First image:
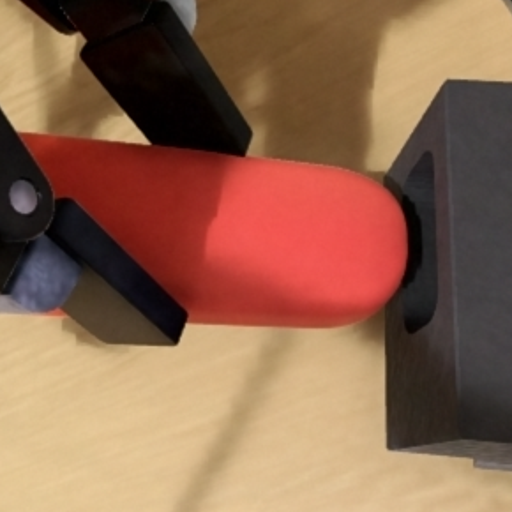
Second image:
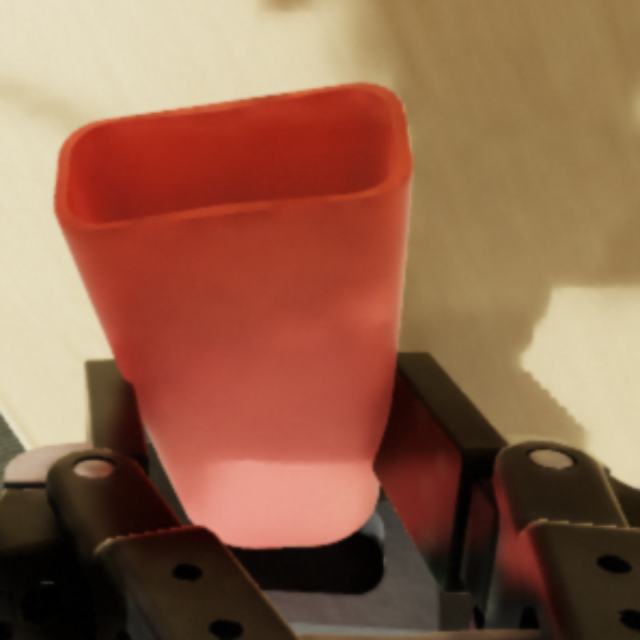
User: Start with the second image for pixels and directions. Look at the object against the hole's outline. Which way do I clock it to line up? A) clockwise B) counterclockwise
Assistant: A
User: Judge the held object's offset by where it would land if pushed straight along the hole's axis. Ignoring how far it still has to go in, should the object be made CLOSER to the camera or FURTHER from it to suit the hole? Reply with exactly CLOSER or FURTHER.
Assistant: CLOSER
